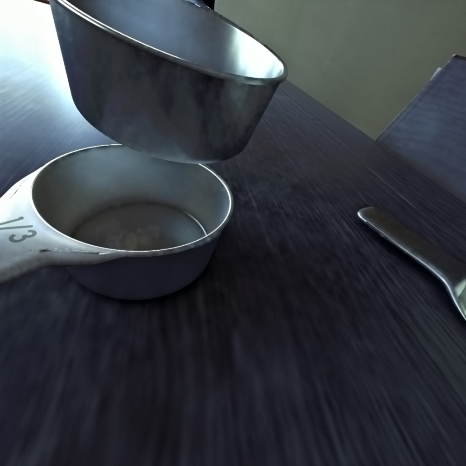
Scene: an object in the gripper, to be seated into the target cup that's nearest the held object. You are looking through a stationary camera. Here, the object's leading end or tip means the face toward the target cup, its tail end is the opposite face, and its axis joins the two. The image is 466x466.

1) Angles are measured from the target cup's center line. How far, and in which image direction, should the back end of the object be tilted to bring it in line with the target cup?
4° to the left

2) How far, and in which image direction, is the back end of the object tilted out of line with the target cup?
4° to the right

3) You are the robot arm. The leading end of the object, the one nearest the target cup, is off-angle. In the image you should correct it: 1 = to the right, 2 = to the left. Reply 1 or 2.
1

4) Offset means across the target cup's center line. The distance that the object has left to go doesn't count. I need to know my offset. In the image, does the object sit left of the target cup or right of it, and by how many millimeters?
Right of it, 7.9 mm

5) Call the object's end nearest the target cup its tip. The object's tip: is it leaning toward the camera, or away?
away

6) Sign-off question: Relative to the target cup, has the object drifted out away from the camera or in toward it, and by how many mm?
Out away from the camera, 9.4 mm

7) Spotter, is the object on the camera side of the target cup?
No

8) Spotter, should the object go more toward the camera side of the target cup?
Yes
